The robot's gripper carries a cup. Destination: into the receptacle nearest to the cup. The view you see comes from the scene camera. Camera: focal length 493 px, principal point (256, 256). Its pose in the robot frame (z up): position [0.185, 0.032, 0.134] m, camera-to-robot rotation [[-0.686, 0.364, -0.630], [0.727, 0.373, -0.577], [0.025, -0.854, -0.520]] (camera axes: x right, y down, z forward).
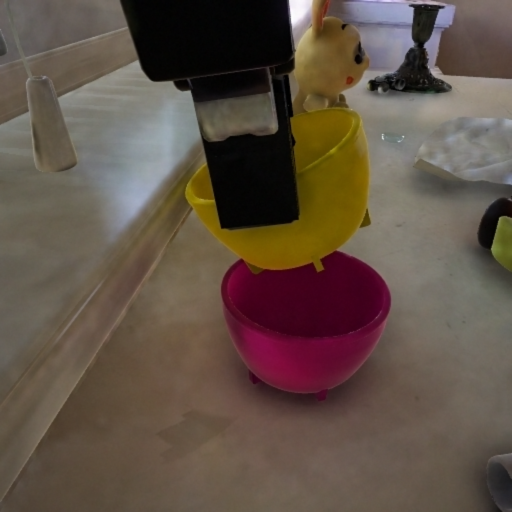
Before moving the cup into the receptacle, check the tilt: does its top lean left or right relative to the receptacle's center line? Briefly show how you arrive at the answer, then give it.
Bottom at (307, 240)
10 mm back along its center line: (297, 216)
If it were straight, that would be at (310, 214)
The difference has a component of 12.8 px left
At about 3.0 px/mm, that's 12.8 / 3.0 = 4.3 mm
Its top leans asin(4.3 / 10) = 25° that way, so its bottom points right
=> Left
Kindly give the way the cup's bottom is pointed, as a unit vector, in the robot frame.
[-0.28, 0.32, -0.90]
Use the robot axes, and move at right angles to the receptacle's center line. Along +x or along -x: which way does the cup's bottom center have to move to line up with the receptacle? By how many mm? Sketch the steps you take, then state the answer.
Move right ≈ 0.6 mm, along [-0.58, 0.81, 0.00]
Move farther from the camera ≈ -6.1 mm, along [-0.81, -0.58, 0.00]
x: 0.6 × -0.58 + -6.1 × -0.81 = 4.6 mm
=> 4.6 mm +x
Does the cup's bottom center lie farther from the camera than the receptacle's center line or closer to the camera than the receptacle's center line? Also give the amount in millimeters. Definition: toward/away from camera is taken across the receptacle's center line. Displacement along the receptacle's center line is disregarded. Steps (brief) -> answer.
Bottom at (307, 240), receptacle at (305, 285)
Gap along the axis ≈ 14.9 mm
Pushed straight in, it lands at (304, 276)
Its miss has a component of 9.6 px farther from the camera
Scale that way ≈ 1.57 px/mm
Offset = 9.6 / 1.57 = 6.1 mm
=> 6.1 mm farther
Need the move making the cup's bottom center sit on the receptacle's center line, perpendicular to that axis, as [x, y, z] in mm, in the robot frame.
[4.6, 4.0, 0.0]
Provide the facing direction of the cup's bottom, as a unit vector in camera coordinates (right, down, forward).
[0.41, 0.79, 0.46]
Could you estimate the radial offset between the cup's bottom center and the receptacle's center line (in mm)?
6.1
